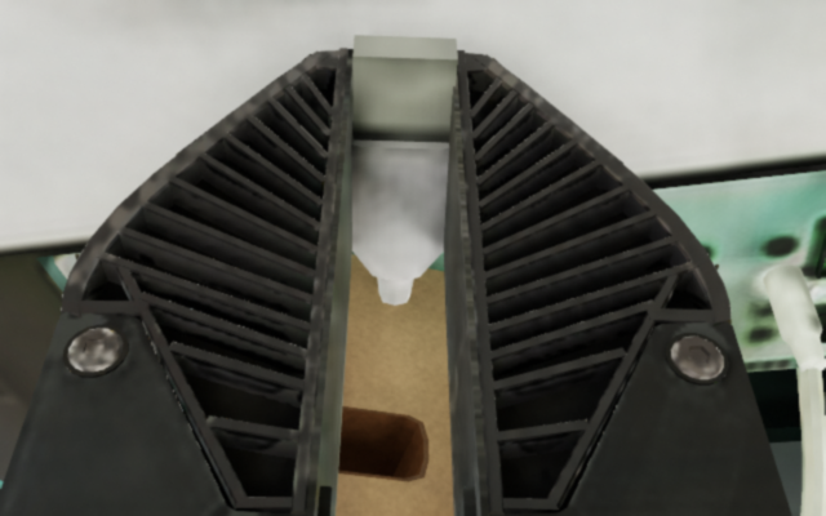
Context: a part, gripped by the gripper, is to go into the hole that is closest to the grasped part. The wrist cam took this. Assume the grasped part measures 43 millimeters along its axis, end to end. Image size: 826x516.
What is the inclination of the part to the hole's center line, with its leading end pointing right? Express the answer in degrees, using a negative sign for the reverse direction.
12
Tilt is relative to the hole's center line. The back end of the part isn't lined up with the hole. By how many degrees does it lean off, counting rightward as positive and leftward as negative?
-12°
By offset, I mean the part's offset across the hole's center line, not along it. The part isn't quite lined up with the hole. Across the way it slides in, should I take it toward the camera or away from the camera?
toward
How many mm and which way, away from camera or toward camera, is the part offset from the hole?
10.8 mm away from the camera.
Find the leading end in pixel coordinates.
x=394, y=293
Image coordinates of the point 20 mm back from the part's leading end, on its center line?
x=399, y=195
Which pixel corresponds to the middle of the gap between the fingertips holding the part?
x=400, y=130
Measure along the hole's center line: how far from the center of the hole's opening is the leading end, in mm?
24.0 mm
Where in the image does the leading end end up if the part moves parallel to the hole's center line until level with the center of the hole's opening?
x=361, y=381
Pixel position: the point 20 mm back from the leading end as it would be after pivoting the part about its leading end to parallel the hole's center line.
x=429, y=200
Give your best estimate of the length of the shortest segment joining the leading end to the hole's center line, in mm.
11.8 mm
